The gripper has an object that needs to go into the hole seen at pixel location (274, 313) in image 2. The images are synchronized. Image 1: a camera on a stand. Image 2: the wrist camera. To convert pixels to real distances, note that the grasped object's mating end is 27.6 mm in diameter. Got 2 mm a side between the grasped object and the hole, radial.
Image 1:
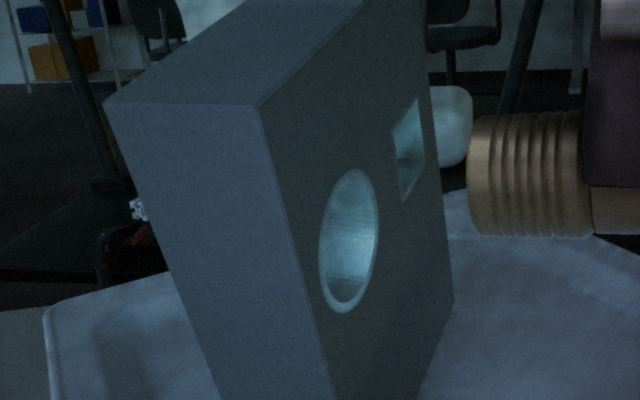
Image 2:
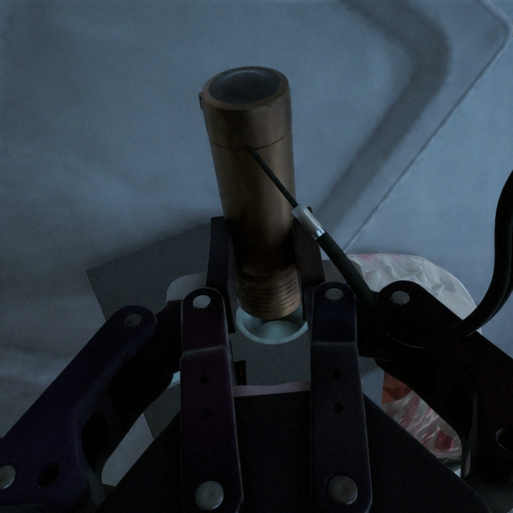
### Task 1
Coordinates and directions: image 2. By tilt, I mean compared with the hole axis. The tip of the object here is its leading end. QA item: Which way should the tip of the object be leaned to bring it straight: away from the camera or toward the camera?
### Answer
The tip should be leaned 5° toward the camera.
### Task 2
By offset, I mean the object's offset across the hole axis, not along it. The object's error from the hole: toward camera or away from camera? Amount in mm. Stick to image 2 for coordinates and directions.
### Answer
Toward camera, 19 mm.
